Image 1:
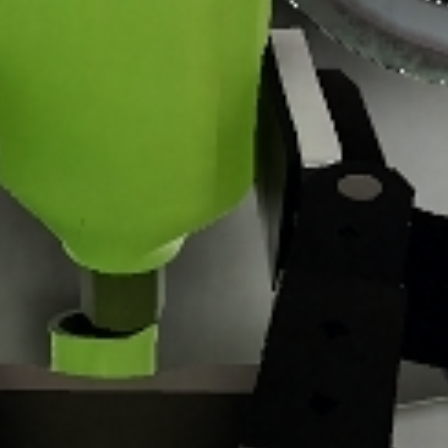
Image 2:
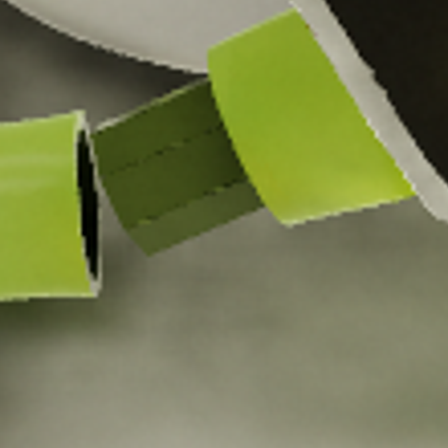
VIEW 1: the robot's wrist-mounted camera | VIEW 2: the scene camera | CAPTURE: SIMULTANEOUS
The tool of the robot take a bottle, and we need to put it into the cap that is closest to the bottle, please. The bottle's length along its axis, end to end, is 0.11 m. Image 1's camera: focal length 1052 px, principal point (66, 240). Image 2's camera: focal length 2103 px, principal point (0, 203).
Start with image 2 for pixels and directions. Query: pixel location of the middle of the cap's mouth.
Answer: (88, 204)
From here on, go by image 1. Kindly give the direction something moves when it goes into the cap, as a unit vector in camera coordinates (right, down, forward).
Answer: [0.02, 0.97, 0.24]
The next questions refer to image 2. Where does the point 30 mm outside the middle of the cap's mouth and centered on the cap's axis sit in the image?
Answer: (380, 178)
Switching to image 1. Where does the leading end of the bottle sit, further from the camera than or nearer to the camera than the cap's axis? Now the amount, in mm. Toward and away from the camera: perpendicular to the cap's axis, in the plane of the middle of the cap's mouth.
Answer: 3.3 mm nearer
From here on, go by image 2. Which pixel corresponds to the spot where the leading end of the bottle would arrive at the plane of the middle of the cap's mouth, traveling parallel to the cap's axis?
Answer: (82, 193)
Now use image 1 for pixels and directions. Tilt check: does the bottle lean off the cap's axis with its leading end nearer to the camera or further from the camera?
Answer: Further
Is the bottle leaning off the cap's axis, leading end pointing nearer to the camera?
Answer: No
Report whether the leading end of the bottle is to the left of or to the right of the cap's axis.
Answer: Right
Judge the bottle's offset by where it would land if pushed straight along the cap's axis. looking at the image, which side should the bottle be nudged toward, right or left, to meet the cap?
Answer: left
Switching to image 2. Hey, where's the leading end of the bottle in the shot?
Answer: (124, 190)
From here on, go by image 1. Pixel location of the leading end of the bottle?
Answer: (123, 306)
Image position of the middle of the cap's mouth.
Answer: (103, 323)
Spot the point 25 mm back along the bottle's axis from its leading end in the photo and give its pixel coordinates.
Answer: (122, 185)
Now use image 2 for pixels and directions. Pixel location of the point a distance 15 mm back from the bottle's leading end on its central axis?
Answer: (258, 131)
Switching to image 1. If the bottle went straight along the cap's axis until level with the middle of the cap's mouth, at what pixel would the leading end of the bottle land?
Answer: (123, 329)
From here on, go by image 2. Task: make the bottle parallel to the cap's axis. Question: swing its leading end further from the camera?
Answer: No
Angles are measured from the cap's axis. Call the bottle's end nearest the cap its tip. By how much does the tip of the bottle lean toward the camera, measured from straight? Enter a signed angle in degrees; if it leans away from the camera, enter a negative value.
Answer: -10.2°
